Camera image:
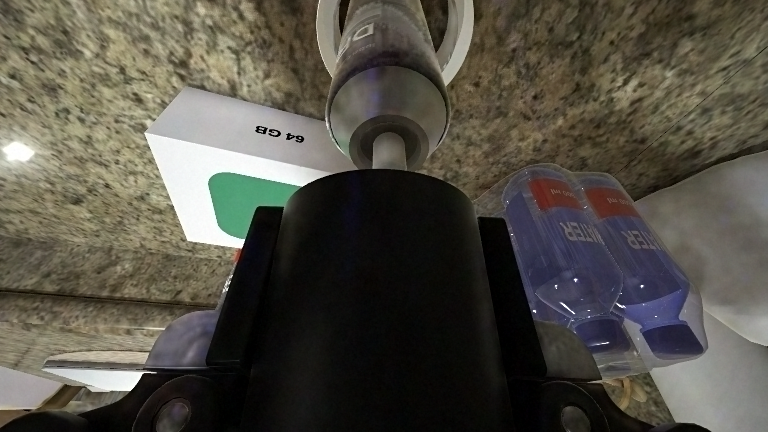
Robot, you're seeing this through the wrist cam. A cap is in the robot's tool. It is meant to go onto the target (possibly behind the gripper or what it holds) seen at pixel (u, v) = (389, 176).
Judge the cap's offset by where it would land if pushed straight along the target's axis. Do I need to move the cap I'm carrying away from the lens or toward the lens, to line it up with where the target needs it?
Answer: I need to move it away from the lens.
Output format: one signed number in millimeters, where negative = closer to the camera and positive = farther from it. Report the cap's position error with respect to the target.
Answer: -4
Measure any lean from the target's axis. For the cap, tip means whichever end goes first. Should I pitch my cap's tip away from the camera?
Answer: Yes.
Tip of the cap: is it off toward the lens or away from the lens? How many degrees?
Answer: Toward the lens, 10°
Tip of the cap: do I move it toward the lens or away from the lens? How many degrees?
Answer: Away from the lens, 10°
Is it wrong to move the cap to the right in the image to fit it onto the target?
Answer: No
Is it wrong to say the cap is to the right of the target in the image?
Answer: Yes
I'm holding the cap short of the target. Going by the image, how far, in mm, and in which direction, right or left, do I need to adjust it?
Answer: 3 mm, right
